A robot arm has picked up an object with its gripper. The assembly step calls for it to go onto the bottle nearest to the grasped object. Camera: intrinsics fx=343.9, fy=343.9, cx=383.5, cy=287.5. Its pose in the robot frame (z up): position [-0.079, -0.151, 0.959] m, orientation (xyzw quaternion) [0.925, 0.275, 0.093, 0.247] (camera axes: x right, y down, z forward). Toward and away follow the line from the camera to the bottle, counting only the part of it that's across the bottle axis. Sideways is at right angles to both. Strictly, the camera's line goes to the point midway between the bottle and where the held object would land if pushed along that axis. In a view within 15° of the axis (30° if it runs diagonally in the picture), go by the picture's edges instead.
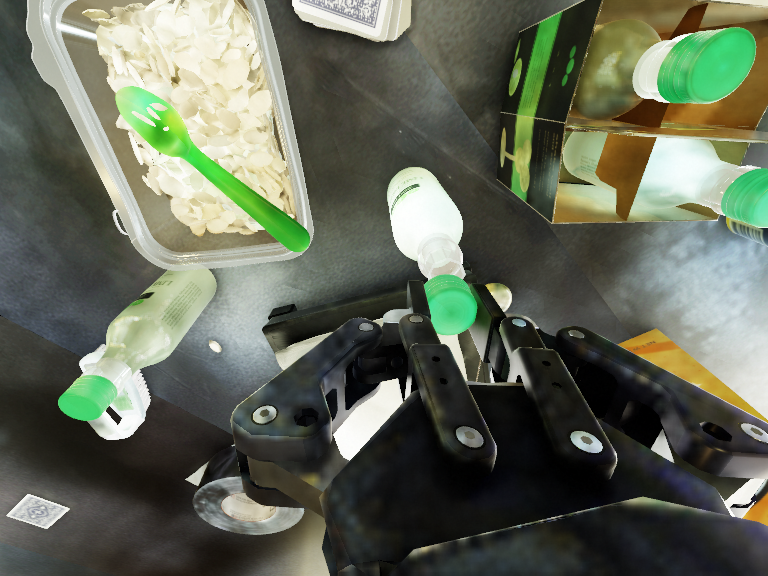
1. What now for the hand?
Tilt the object's tail end 6.6° further from the camera, pivoting on its leading end. Shift the object 4.9 mm to the right and 4.0 mm nearer to the camera. Then guide it straight on.
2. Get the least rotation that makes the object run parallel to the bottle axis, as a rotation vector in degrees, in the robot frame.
[4, 5, 0]
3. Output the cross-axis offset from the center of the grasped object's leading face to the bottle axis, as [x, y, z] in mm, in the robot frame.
[-0.6, 6.3, 0.0]
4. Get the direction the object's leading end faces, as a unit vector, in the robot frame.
[0.09, -0.07, -0.99]
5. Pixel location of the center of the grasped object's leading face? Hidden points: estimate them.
[444, 296]
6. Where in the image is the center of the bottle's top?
[446, 275]
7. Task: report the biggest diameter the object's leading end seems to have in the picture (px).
51
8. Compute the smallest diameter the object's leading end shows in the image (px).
44
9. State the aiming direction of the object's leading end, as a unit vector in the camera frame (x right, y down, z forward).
[0.00, -0.41, 0.91]
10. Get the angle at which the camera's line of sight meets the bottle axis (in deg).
30.9
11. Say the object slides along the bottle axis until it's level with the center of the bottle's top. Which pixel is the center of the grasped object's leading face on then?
[439, 284]
